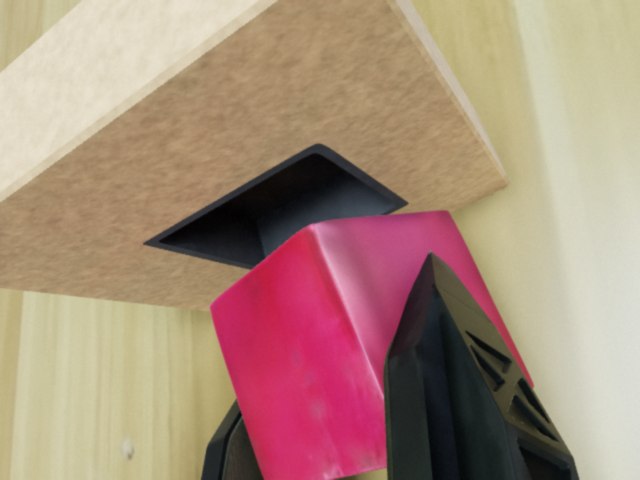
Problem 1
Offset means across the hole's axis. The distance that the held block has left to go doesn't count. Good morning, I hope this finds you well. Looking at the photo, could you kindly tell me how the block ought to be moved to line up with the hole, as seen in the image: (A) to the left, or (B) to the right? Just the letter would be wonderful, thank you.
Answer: A
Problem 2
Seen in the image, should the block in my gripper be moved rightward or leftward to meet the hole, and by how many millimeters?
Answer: Leftward, 6.2 mm
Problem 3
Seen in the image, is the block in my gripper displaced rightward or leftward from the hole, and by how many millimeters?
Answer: Rightward, 6.2 mm
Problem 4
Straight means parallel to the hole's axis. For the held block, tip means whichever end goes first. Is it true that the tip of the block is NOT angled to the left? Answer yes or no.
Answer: no
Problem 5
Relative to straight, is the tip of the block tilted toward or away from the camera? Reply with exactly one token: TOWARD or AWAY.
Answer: TOWARD
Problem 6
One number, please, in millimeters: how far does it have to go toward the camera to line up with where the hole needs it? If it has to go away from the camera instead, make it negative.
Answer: -3.2 mm
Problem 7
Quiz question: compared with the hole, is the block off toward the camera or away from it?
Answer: Toward it
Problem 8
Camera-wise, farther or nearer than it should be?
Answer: Nearer
